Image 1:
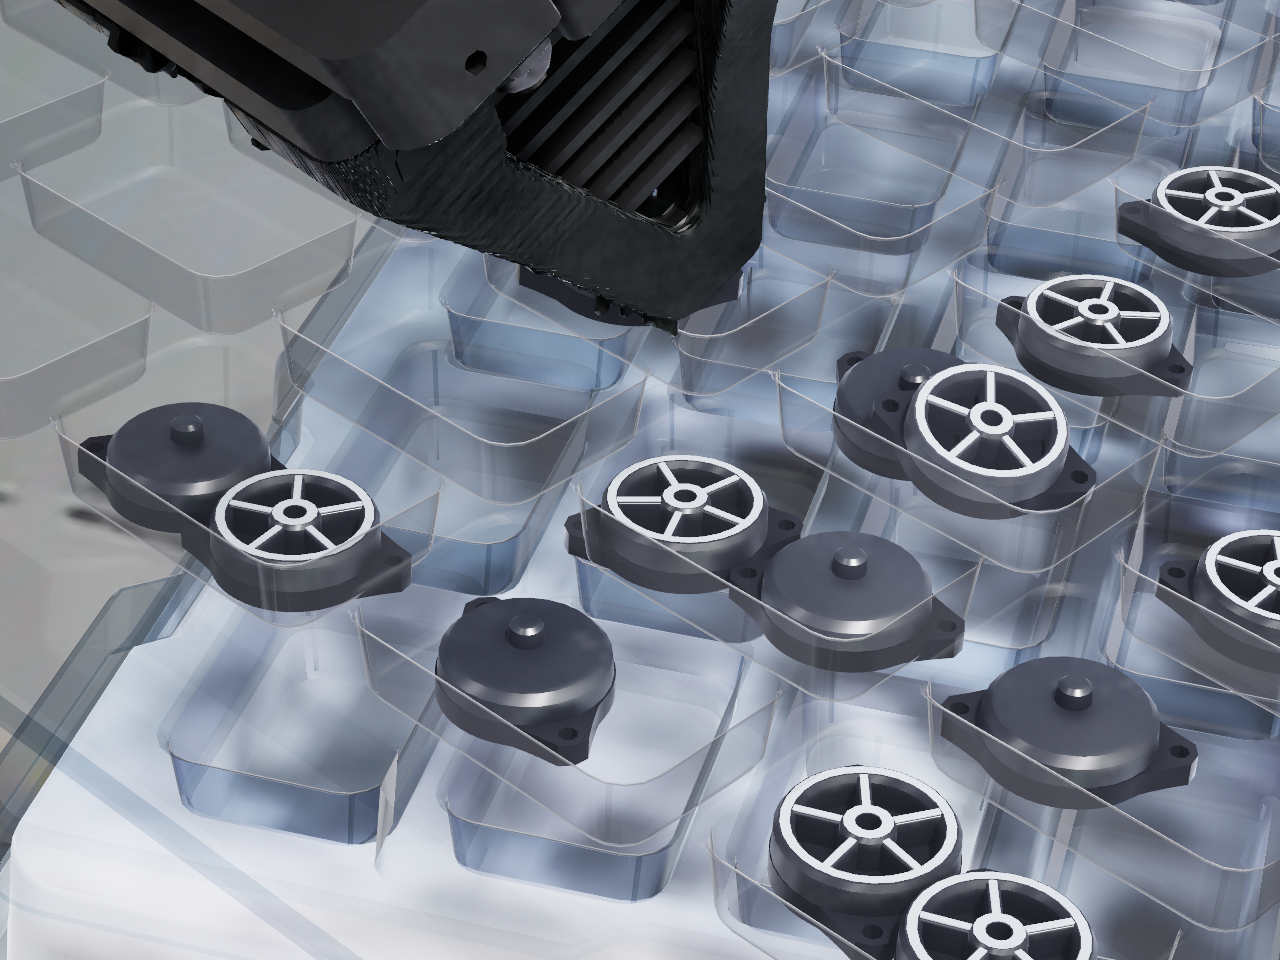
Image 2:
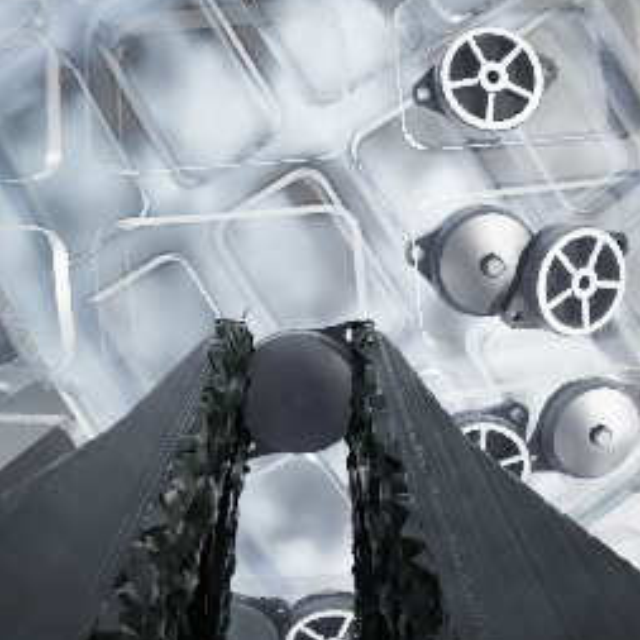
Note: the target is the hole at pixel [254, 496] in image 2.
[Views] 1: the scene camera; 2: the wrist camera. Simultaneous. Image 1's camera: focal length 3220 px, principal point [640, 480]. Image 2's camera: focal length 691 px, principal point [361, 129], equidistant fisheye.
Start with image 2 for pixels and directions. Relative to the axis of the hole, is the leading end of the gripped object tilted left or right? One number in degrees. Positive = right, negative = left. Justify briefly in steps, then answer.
Leading end at [299, 387]
10 mm back along its center line: [299, 402]
If it were straight, that would be at [298, 405]
The difference has a component of 0.3 px right
At about 7.34 px/mm, that's 0.3 / 7.34 = 0.0 mm
Its back end leans asin(0.0 / 10) = 0° that way
Answer: 0
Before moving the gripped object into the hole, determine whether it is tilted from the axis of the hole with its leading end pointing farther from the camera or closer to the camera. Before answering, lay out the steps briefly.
Leading end at [299, 387]
10 mm back along its center line: [299, 402]
If it were straight, that would be at [298, 405]
The difference has a component of 2.4 px closer to the camera
At about 6.89 px/mm, that's 2.4 / 6.89 = 0.3 mm
Its back end leans asin(0.3 / 10) = 2° that way, so its leading end points farther from the camera
Answer: Farther
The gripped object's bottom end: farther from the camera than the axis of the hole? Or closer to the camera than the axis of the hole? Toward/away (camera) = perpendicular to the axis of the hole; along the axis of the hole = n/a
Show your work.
Image 2: leading end at [299, 387], hole at [254, 496]
Image 1: leading end at [628, 284], hole at [461, 335]
Let g be the gap along the axis, d the offset away from image 2's camera, and s the offset to the right in image 2
s ≈ 4.5 mm
In image 2 it looks -17.6 mm out along the axis: 0.4 g + 0.92 d - 0.04 s = -17.6
In image 1 it looks 6.2 mm out along the axis: 0.85 g - 0.27 d - 0.46 s = 6.2
Solving: g = 3.3 mm, d = -20.4 mm
Answer: Closer
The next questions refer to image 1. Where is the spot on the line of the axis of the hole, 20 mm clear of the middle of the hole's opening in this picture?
[462, 186]
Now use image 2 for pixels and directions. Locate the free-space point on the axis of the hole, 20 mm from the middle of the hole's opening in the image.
[243, 551]
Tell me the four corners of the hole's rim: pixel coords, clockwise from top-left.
[116, 424], [378, 409], [391, 554], [141, 567]
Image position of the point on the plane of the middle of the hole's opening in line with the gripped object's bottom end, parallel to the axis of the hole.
[300, 383]
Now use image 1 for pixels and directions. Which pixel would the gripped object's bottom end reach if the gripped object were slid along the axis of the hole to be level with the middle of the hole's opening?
[627, 307]
